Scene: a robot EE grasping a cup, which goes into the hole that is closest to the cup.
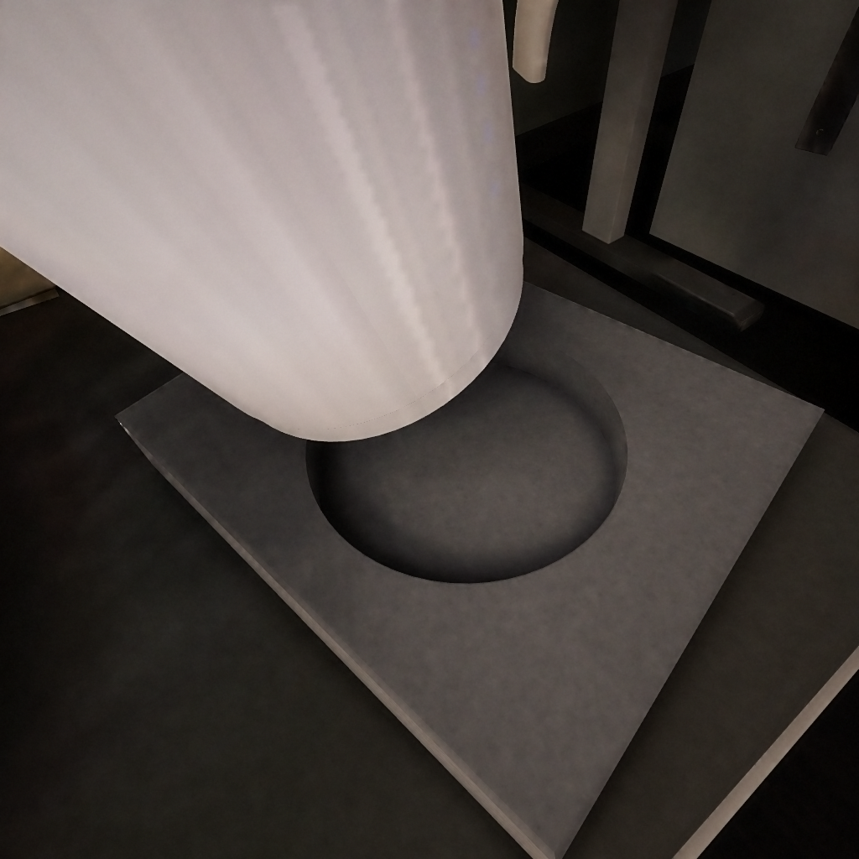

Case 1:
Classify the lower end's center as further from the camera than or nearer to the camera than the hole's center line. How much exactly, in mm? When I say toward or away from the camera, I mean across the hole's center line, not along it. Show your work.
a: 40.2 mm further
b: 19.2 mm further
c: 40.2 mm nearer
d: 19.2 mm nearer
Lower end at (364, 295), hole at (462, 429)
Gap along the axis ≈ 22.5 mm
Pushed straight in, it lands at (379, 375)
Its miss has a component of 63.5 px further from the camera
Scale that way ≈ 3.3 px/mm
Offset = 63.5 / 3.3 = 19.2 mm
So: b

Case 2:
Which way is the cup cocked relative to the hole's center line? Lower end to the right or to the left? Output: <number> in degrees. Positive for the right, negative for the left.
14

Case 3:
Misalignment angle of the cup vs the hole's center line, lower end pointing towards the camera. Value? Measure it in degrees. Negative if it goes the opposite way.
-12
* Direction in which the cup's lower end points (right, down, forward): [0.28, 0.42, 0.86]
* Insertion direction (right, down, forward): [0.07, 0.64, 0.77]
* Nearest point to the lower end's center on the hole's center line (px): (459, 349)
